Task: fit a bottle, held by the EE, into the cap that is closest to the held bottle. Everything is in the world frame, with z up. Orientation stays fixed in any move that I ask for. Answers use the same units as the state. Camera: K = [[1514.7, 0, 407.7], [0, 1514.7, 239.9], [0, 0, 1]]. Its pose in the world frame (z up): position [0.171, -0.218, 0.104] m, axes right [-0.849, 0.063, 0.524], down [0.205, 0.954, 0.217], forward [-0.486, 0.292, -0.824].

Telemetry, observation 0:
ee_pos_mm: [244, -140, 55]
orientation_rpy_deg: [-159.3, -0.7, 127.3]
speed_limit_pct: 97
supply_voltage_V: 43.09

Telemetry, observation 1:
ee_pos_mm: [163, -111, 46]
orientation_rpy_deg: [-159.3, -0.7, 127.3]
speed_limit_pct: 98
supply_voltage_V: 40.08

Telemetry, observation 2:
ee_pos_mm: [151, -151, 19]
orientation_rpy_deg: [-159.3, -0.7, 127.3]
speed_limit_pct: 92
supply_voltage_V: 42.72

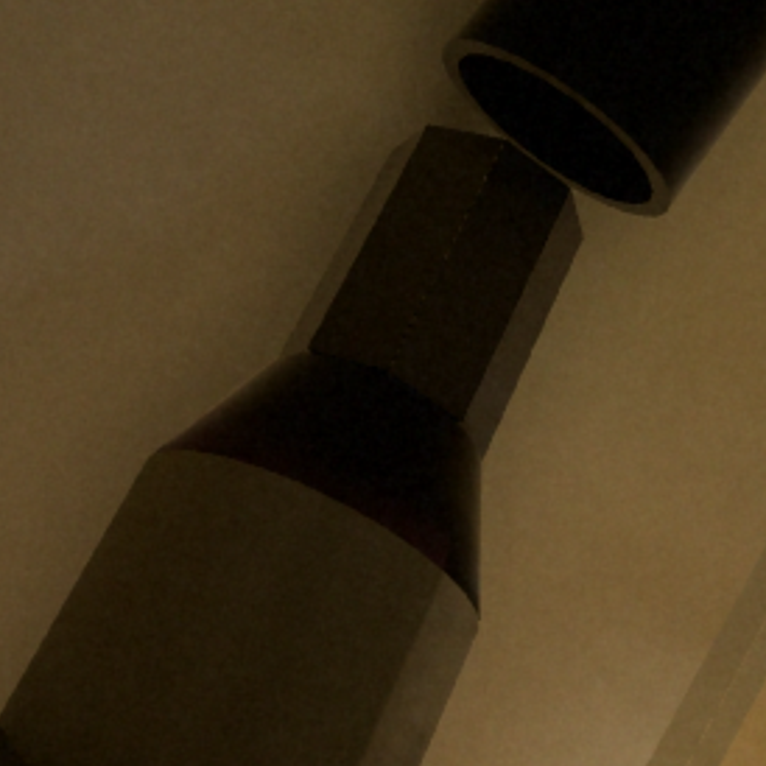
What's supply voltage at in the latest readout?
42.72 V

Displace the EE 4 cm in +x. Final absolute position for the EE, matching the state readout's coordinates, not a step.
[191, -151, 19]

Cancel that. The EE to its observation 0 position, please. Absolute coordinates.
[244, -140, 55]
